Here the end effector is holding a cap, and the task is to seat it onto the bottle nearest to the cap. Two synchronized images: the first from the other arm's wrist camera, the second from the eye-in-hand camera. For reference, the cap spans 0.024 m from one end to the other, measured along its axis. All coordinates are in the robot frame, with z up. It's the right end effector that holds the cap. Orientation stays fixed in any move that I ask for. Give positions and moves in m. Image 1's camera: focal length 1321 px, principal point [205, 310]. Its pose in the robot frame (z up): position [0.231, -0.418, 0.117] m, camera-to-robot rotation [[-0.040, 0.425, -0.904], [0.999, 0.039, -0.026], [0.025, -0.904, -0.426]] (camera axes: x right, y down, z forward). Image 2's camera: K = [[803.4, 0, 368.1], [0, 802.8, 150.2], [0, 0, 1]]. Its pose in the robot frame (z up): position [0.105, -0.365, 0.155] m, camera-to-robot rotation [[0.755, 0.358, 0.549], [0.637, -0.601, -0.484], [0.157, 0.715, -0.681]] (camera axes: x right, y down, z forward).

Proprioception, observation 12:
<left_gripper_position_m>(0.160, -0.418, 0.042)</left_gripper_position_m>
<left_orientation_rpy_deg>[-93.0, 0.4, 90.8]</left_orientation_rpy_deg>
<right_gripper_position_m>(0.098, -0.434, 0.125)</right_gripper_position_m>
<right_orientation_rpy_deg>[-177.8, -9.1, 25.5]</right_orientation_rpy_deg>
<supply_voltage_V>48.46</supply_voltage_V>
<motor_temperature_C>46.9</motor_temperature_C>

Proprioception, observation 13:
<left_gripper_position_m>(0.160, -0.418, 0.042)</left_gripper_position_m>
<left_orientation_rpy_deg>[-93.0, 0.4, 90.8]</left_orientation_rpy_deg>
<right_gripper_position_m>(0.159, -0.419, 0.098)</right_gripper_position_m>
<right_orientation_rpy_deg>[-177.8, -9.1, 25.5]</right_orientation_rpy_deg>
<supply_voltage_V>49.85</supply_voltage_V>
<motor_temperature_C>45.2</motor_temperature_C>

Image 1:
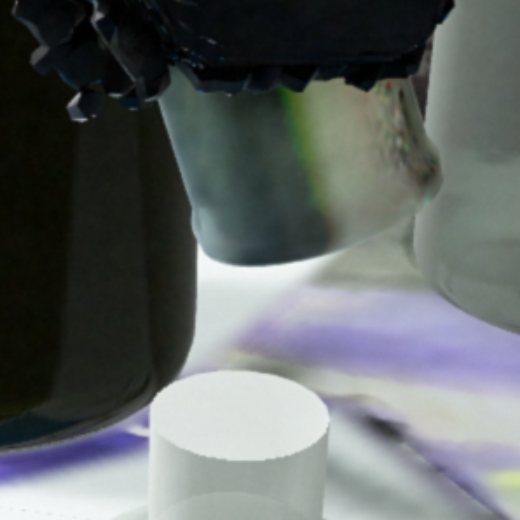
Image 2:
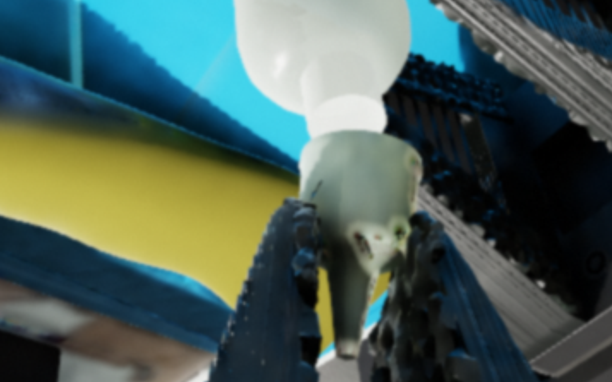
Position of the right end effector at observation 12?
(0.098, -0.434, 0.125)
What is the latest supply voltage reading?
49.85 V
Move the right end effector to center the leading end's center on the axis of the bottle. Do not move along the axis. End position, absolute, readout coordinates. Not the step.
(0.162, -0.423, 0.098)
